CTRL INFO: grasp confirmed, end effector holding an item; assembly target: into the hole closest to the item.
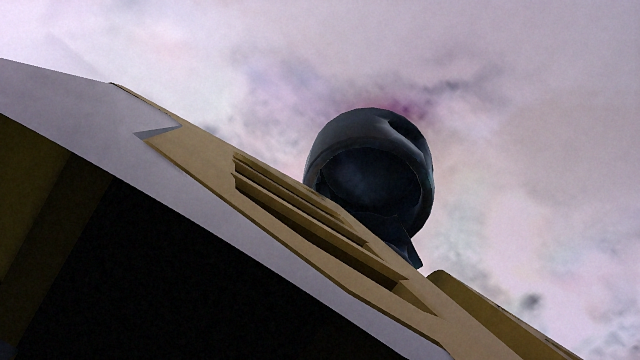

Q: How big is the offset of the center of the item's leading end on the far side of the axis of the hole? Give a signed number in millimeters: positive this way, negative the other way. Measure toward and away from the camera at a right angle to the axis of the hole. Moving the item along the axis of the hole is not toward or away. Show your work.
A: Leading end at (362, 258), hole at (366, 198)
Gap along the axis ≈ 1.5 mm
Pushed straight in, it lands at (362, 251)
Its miss has a component of 53.4 px away from the camera
Scale that way ≈ 6.91 px/mm
Offset = 53.4 / 6.91 = 7.7 mm
Answer: 7.7
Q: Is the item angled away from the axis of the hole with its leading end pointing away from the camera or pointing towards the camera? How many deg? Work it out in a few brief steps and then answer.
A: If it were straight, the item would be seen about 34° from end-on
It's seen about 31° from end-on
Its rear end leans 34 - 31 = 3° towards the camera, so its leading end points away from the camera
Answer: 3° away
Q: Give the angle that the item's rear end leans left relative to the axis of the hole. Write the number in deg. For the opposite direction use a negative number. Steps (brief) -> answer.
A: Leading end at (362, 258)
10 mm back along its center line: (361, 304)
If it were straight, that would be at (357, 307)
The difference has a component of 3.3 px right
At about 8.93 px/mm, that's 3.3 / 8.93 = 0.4 mm
Its rear end leans asin(0.4 / 10) = 2° that way, so its leading end points left
Answer: -2
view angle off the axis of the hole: 29°
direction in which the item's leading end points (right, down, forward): [0.07, -0.41, 0.91]
